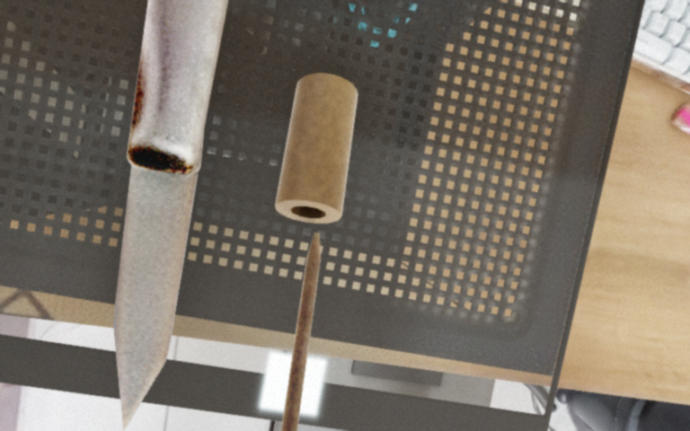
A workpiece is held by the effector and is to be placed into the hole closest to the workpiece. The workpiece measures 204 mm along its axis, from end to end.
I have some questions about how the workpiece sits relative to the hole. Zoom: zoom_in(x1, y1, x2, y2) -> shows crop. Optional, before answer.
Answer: zoom_in(240, 180, 360, 300)
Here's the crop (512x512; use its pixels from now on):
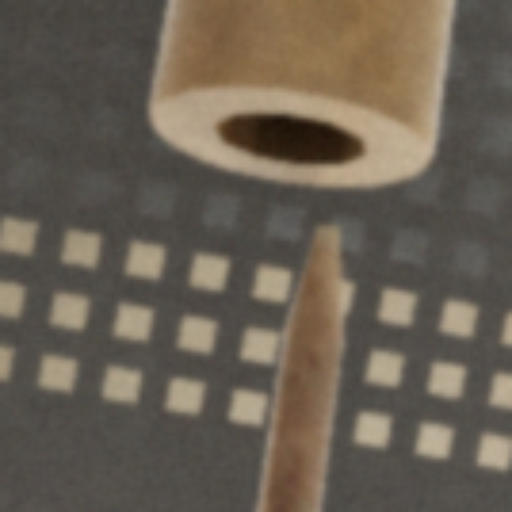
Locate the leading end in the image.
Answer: (328, 229)
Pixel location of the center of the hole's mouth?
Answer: (290, 139)
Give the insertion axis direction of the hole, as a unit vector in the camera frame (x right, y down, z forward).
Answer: [0.12, -0.94, 0.33]
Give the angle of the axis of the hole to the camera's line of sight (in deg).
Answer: 71
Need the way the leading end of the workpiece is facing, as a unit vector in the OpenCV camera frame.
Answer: [0.11, -0.89, 0.44]
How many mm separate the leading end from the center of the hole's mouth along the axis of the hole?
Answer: 2.1 mm
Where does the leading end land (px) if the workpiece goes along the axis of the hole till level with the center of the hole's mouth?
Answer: (333, 201)
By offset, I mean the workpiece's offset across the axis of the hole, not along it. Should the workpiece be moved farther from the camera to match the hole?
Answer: No
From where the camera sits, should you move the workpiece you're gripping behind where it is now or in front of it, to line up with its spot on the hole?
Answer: In front
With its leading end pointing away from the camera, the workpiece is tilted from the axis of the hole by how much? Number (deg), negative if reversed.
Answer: 7
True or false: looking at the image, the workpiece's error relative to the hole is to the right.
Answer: True
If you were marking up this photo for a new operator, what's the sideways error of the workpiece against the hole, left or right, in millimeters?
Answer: Right, 3.5 mm
